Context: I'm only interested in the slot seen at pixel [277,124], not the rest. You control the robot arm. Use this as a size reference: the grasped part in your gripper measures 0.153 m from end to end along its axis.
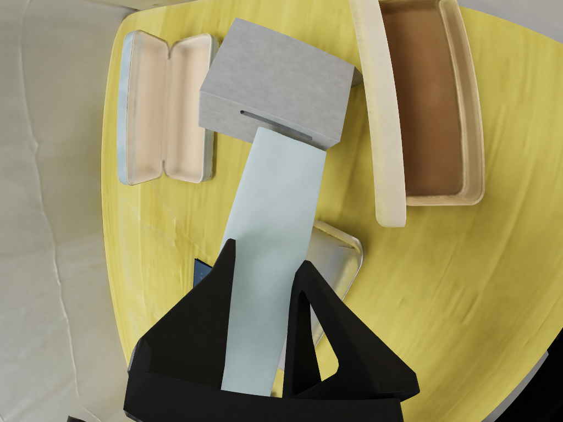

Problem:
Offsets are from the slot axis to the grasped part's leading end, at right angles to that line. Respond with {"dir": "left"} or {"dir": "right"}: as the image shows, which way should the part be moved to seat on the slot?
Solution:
{"dir": "left"}
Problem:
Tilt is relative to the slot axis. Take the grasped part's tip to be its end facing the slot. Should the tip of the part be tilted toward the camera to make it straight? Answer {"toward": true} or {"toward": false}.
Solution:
{"toward": true}
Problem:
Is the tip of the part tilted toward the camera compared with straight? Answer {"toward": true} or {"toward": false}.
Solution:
{"toward": false}
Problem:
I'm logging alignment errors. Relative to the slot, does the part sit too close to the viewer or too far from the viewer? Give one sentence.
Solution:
It sits too far from the viewer.
